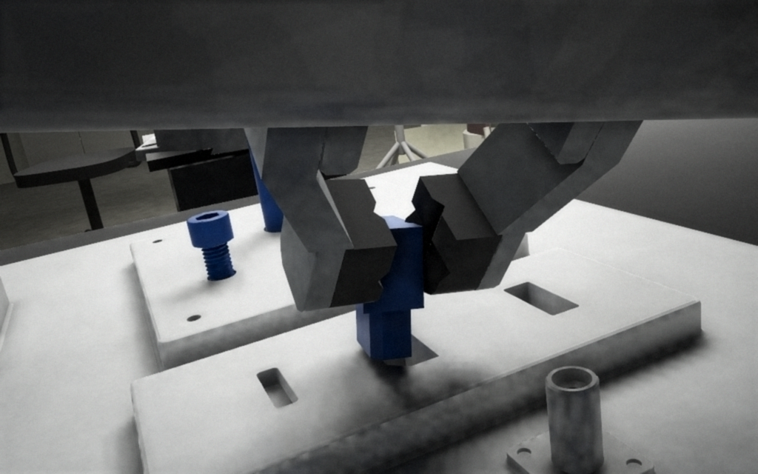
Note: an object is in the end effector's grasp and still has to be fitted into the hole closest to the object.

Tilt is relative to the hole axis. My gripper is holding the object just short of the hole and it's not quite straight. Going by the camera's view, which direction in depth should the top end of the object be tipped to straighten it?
Toward the camera

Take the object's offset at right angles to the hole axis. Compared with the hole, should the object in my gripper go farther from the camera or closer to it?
It should go farther from the camera.

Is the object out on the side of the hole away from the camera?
No

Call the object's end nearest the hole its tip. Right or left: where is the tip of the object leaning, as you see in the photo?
left

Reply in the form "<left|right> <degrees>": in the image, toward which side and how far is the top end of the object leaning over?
right 7
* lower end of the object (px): (382, 347)
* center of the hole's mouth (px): (397, 346)
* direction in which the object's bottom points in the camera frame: [0.03, 0.99, 0.14]
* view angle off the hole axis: 63 deg
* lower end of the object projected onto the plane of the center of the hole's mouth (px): (383, 355)
